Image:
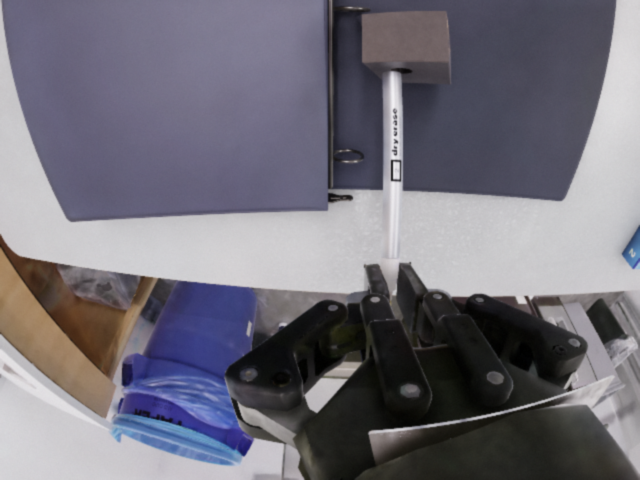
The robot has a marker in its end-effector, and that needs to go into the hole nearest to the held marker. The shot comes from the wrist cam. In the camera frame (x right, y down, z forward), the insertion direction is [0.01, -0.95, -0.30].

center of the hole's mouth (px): (401, 70)
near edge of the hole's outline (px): (401, 68)
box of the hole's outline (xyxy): [390, 67, 412, 73]
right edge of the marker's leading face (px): (401, 73)
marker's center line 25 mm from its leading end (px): (392, 117)
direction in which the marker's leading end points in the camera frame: [0.00, -0.98, -0.20]
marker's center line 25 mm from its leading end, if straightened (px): (391, 117)
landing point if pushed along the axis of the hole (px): (391, 69)
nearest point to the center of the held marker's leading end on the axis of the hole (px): (401, 74)

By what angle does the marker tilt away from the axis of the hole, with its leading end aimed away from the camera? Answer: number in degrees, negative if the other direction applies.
+5.7

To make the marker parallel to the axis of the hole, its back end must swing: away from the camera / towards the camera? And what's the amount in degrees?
5.7° away

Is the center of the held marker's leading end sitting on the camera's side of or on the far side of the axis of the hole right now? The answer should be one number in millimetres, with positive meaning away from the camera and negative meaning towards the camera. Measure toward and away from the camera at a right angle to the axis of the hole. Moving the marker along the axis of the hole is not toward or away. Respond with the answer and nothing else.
-2.3

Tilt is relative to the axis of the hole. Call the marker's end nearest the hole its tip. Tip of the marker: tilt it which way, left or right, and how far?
2.2° to the right

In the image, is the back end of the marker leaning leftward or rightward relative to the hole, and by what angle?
Rightward, 2.2°
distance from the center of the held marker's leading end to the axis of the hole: 5.7 mm
